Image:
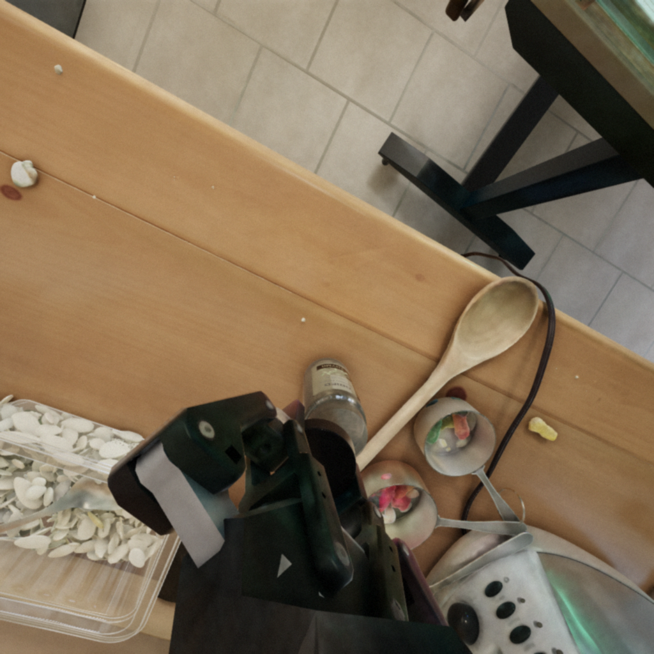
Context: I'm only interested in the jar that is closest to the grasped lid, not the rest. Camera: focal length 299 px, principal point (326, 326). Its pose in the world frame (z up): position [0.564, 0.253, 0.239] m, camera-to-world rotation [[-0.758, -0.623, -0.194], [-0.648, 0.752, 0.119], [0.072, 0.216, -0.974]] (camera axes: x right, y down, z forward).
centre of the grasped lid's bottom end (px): (315, 454)
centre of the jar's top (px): (337, 437)
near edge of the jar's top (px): (334, 408)
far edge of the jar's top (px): (339, 464)
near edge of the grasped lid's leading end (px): (311, 418)
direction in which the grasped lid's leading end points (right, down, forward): [0.00, -0.16, 0.99]
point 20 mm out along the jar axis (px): (341, 459)
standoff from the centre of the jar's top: 6 mm
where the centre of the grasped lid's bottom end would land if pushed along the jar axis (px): (315, 448)
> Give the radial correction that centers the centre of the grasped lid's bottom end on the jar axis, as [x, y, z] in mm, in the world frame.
[-5.2, -13.1, 0.0]
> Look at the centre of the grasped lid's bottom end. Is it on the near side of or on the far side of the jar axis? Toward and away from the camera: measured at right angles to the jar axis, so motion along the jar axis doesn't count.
far side
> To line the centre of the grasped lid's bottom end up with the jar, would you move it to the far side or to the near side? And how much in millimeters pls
5 mm to the near side
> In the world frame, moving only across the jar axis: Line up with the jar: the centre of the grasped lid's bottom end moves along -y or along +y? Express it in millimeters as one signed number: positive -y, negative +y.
13
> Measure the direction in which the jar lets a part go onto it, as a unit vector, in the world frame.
[0.00, 0.00, -1.00]
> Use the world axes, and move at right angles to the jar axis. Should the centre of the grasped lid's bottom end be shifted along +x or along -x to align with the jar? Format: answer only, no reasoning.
-x
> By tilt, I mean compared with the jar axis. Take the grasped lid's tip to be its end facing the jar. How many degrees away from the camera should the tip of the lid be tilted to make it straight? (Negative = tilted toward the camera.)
-4°
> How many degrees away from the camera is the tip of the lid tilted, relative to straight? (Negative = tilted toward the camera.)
4°
